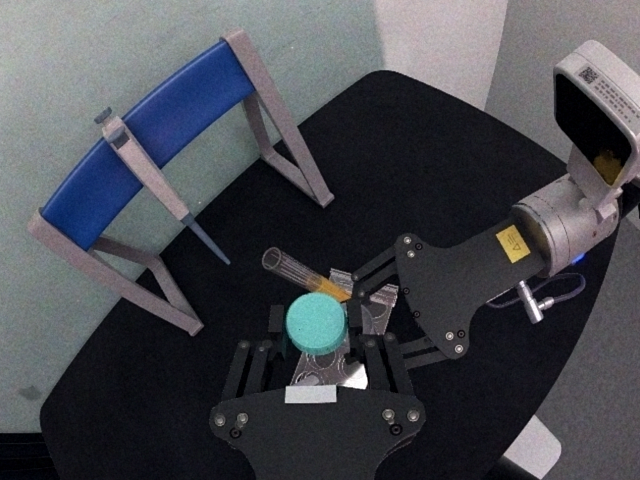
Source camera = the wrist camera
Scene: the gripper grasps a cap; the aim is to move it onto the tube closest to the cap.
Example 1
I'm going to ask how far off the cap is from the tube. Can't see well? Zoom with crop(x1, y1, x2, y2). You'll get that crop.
crop(230, 220, 390, 380)
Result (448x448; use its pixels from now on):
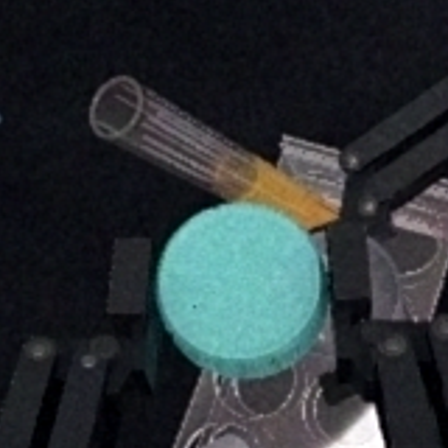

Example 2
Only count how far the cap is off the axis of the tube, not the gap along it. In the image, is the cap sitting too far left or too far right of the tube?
Left

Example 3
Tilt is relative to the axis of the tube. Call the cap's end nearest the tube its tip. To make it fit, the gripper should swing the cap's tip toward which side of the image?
Right

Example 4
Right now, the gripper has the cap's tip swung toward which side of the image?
Left

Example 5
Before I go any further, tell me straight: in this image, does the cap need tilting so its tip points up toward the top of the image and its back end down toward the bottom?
Yes

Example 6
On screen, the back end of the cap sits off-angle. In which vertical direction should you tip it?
Down

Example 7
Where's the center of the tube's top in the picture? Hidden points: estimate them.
(335, 294)

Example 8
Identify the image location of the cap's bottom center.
(245, 297)

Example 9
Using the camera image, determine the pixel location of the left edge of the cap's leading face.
(163, 296)

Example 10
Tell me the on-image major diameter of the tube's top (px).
134 px

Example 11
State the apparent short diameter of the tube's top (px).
129 px

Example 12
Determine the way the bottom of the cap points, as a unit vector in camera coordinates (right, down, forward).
[0.08, 0.52, 0.85]

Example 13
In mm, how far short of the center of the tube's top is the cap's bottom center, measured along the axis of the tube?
Can't tell exactly when looking along the axis: about 0 to 9 mm. A side view would settle it.

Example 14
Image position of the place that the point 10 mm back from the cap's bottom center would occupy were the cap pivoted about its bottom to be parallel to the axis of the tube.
(235, 290)

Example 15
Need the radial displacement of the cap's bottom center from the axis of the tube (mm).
17.9 mm
